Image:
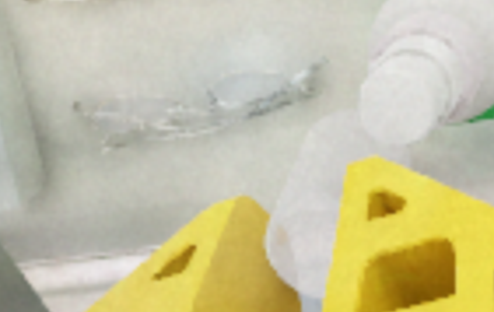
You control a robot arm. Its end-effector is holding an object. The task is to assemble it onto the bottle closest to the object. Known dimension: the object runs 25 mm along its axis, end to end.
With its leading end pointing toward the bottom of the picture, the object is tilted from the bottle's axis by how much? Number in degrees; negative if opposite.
-13
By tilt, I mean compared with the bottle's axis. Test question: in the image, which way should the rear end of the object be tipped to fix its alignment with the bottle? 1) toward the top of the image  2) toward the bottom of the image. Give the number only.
1
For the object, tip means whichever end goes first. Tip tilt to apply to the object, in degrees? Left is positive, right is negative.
-3°
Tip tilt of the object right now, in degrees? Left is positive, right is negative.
+3°
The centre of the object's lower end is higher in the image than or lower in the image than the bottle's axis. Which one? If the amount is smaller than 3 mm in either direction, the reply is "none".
Lower
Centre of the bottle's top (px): [395, 109]
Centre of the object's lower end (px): [356, 158]
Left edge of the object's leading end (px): [302, 156]
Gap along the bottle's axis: 8.0 mm
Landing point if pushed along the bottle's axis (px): [368, 143]
